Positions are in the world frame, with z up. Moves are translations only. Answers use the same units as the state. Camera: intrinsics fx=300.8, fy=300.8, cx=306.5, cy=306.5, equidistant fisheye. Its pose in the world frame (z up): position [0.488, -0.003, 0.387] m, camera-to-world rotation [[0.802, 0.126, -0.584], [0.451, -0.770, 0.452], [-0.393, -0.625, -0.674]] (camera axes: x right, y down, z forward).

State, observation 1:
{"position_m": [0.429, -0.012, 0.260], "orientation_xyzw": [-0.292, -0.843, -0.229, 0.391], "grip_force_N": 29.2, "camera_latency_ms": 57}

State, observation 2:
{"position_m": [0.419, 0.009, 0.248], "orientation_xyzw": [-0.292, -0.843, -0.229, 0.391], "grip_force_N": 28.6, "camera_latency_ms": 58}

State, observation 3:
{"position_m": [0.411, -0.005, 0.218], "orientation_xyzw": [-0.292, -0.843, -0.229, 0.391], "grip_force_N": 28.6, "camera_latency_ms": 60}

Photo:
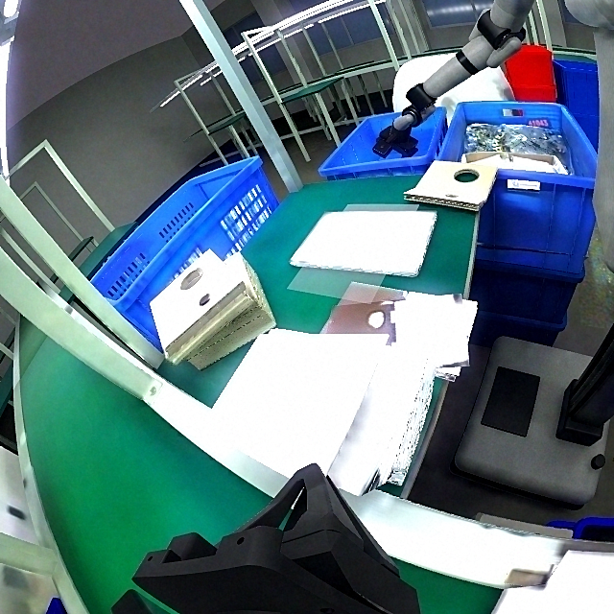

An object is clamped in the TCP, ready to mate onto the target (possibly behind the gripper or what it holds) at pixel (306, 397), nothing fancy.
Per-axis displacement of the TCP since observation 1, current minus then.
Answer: [-0.018, 0.007, -0.042]

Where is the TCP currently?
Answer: [0.411, -0.005, 0.218]

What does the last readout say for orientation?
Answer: [-0.292, -0.843, -0.229, 0.391]

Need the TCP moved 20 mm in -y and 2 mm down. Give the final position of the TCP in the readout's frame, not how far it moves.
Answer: [0.411, -0.025, 0.216]
